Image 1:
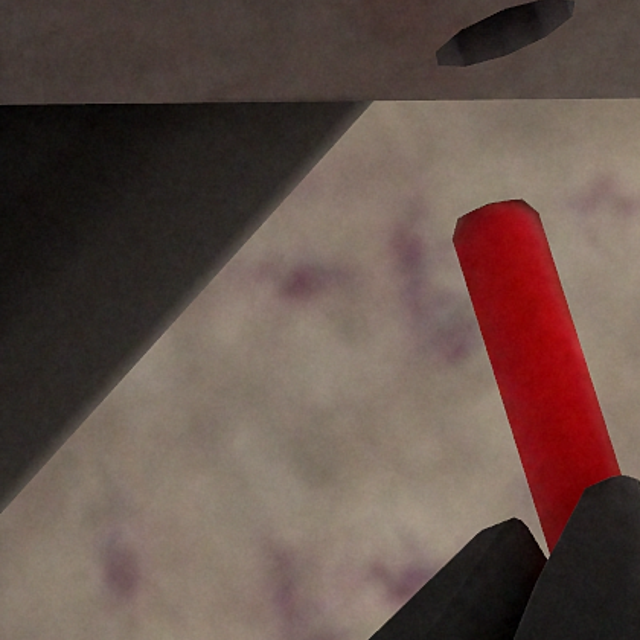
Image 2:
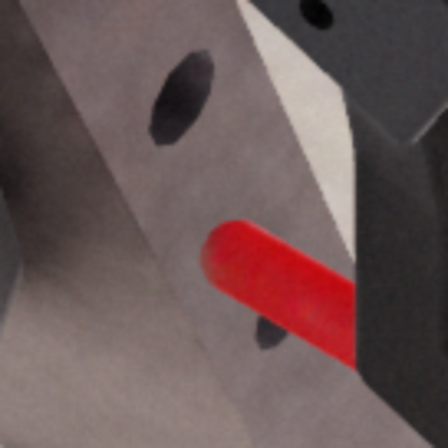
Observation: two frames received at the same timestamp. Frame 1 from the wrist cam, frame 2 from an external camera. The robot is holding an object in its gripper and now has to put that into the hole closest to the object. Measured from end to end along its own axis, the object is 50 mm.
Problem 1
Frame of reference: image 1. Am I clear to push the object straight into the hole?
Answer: No. Swing the object's rear end 4° to the right, pivoting on its leading end. Shift the object 5 mm to the right and 8 mm toward the viewer. Then guide it straight in.
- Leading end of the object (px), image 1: (488,203)
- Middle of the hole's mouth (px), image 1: (505,33)
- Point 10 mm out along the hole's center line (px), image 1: (566,186)
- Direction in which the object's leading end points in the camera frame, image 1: [-0.30, -0.95, 0.07]
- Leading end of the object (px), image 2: (212,242)
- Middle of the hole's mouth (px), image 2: (182,98)
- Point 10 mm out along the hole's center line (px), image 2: (278,147)
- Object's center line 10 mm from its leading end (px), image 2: (304,296)
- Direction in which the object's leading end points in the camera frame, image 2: [-0.82, -0.46, 0.35]
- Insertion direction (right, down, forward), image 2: [-0.85, -0.43, 0.30]
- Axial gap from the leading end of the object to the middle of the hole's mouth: 8 mm
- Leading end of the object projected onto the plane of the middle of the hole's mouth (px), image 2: (137,203)
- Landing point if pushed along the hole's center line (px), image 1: (445,95)
